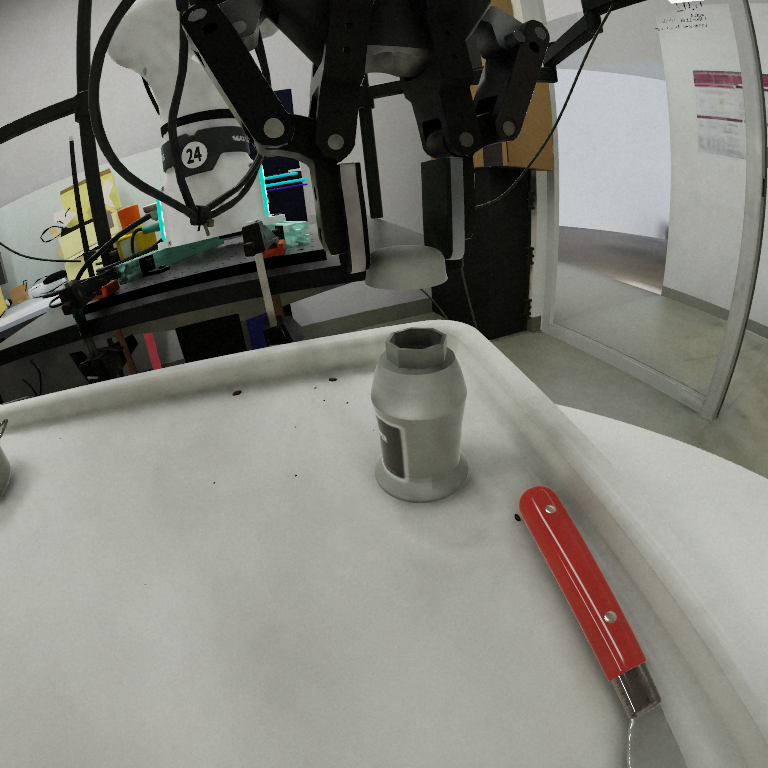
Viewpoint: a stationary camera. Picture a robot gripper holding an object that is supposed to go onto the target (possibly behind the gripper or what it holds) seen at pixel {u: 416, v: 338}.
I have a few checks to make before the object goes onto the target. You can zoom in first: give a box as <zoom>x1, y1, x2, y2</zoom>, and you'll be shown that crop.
<zoom>300, 200, 480, 380</zoom>
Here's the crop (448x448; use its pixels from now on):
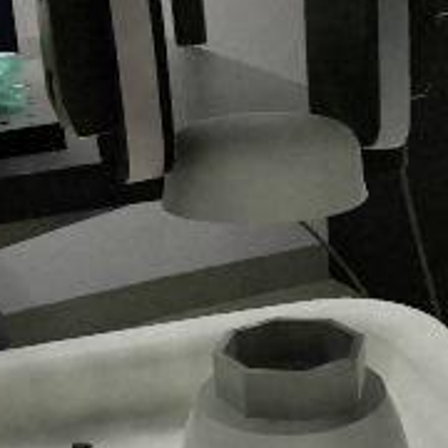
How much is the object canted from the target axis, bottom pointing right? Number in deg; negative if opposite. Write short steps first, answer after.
Bottom at [264, 196]
10 mm back along its center line: [260, 128]
If it were straight, that would be at [259, 128]
The difference has a component of 0.9 px right
At about 7.08 px/mm, that's 0.9 / 7.08 = 0.1 mm
Its top leans asin(0.1 / 10) = 1° that way, so its bottom points left
Final answer: -1
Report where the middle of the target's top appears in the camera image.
[289, 343]
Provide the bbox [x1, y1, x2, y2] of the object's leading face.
[161, 173, 367, 224]
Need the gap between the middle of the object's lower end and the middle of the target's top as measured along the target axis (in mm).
23.5 mm
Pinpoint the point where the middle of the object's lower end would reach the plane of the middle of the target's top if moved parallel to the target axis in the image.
[273, 344]
